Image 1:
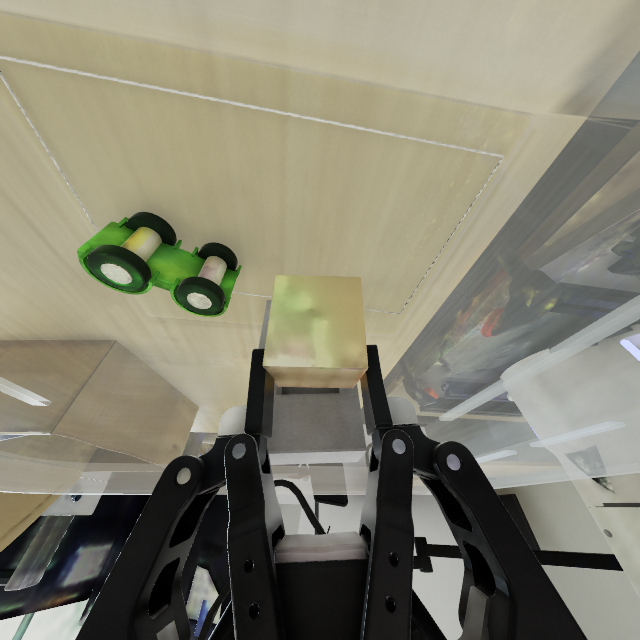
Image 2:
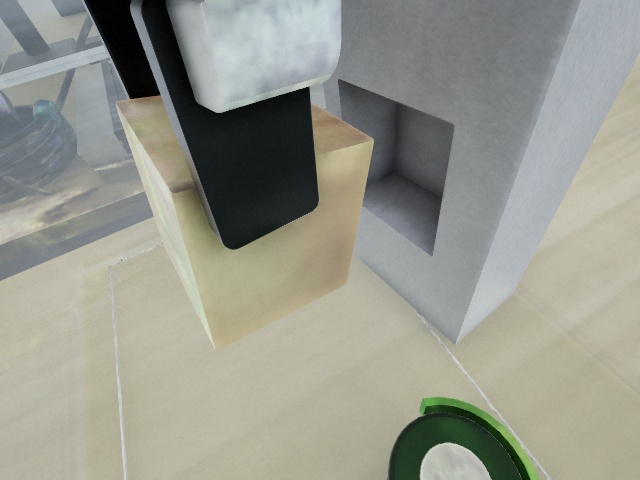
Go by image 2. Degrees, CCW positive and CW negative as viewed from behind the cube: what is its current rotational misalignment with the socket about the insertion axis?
-3°
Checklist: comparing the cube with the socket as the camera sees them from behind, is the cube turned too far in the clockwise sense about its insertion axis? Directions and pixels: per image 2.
Yes
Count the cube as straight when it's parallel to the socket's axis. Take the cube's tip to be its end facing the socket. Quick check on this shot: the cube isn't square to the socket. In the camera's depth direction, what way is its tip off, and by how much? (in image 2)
Away from the camera, 9°
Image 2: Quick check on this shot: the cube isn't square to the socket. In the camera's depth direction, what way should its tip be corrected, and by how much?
Toward the camera, 9°
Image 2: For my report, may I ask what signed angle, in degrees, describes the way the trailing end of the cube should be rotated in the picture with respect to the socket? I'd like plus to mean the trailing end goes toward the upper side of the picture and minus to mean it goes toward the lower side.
-9°
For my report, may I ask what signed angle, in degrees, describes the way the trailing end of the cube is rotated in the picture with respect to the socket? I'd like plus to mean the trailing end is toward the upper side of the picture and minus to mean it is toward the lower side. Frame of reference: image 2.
+9°
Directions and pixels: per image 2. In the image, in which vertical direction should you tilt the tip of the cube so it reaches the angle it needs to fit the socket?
Up
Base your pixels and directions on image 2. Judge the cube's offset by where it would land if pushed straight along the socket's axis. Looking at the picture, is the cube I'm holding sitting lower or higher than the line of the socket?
higher
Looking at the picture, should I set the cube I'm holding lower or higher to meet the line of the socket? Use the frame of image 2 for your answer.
lower
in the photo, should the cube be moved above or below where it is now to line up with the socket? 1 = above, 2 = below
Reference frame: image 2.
2
